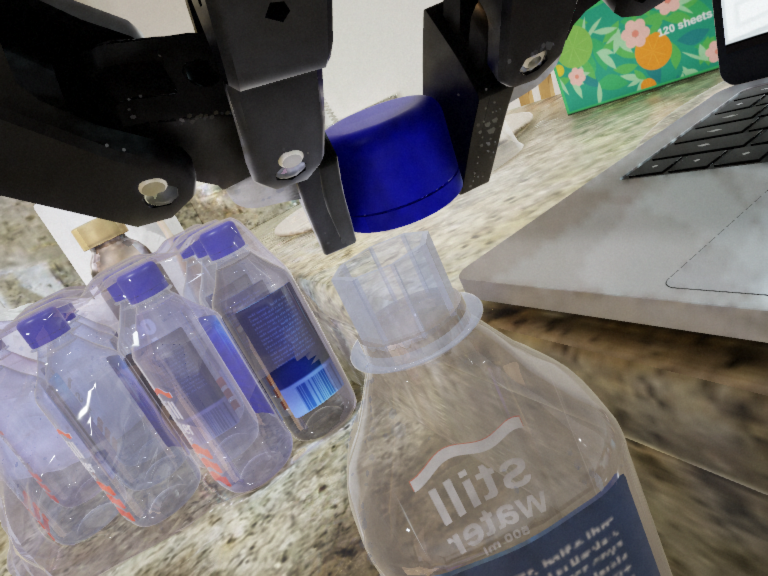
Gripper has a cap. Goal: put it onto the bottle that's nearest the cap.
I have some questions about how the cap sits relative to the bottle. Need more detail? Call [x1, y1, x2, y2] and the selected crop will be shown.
[310, 90, 570, 350]
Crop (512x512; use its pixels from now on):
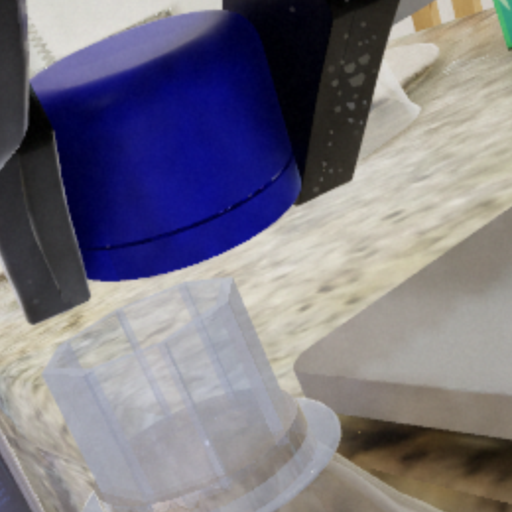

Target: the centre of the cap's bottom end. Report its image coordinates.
[181, 220]

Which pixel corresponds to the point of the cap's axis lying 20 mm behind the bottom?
[123, 55]

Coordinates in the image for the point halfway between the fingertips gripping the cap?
[155, 181]

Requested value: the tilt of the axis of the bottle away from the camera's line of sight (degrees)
76°

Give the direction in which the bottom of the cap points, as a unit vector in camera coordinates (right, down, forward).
[0.33, 0.82, 0.47]

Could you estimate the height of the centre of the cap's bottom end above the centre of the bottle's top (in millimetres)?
7 mm

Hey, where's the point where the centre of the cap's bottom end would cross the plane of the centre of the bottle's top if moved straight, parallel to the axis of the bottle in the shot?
[204, 272]

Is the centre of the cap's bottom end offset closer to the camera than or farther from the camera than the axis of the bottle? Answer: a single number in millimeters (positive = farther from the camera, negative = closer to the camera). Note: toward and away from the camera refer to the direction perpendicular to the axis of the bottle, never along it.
10

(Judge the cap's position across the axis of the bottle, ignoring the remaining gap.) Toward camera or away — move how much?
10 mm toward the camera.

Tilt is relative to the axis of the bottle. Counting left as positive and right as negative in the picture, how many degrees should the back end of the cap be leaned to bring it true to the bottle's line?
4°

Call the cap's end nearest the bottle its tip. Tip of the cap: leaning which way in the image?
Left

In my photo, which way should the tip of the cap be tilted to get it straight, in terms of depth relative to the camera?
Toward the camera

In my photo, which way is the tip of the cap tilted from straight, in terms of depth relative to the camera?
Away from the camera
